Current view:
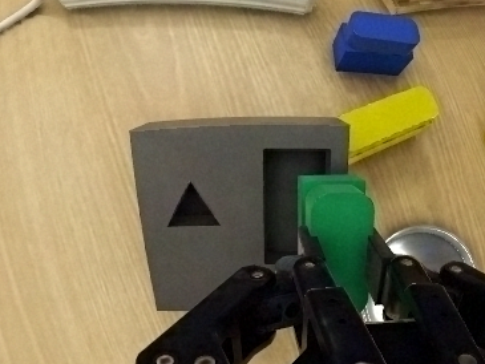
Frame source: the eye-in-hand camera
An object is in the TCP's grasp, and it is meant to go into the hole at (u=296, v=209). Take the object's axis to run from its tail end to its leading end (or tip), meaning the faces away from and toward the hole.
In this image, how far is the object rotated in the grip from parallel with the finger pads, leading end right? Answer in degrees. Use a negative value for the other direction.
0
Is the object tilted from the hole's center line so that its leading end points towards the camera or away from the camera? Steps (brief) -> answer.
If it were straight, the object would be seen about 26° from end-on
It's seen about 20° from end-on
Its tail end leans 26 - 20 = 6° towards the camera, so its leading end points away from the camera
=> Away
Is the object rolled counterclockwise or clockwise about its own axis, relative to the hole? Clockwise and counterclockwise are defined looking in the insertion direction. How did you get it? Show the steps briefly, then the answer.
Across its leading end, its midline runs from (298,233) to (355,231)
Matched to the hole, that would run from (298,232) to (354,232)
So it's rolled about 2° counterclockwise
=> Counterclockwise
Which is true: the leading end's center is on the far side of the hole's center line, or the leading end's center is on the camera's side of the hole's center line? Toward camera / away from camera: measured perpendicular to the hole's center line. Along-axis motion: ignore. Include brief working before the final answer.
Leading end at (327,232), hole at (296,209)
Gap along the axis ≈ 5.6 mm
Pushed straight in, it lands at (325,228)
Its miss has a component of 27.0 px away from the camera
Scale that way ≈ 1.69 px/mm
Offset = 27.0 / 1.69 = 16.0 mm
=> Far side
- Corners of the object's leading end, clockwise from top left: (297,175), (356,174), (352,283), (298,286)
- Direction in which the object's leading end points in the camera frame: [-0.01, -0.38, 0.93]
